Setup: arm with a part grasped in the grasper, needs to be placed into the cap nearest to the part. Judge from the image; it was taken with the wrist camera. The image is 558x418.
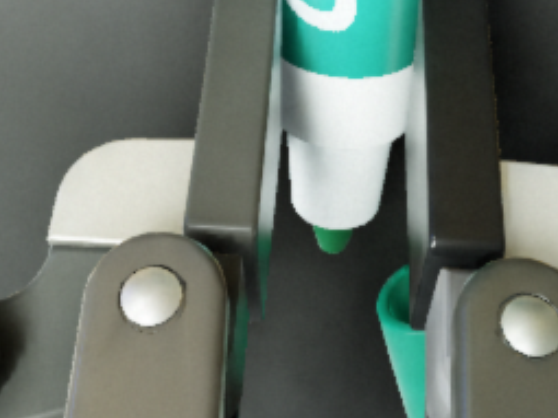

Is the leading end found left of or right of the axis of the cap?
Left

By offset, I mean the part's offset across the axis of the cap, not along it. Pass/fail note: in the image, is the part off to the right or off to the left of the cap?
Off to the left

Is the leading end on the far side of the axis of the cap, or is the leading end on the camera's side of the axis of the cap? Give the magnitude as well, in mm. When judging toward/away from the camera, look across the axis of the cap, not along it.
0 mm

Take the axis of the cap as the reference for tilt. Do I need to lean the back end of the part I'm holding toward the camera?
No.

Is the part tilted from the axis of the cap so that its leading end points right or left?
Left
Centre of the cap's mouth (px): (431, 290)
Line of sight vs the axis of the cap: 52°
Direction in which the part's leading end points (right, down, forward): [-0.03, 0.89, 0.46]
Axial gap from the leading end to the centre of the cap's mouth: 13 mm
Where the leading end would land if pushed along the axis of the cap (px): (364, 319)
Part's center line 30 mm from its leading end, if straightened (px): (245, 53)
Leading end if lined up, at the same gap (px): (401, 216)
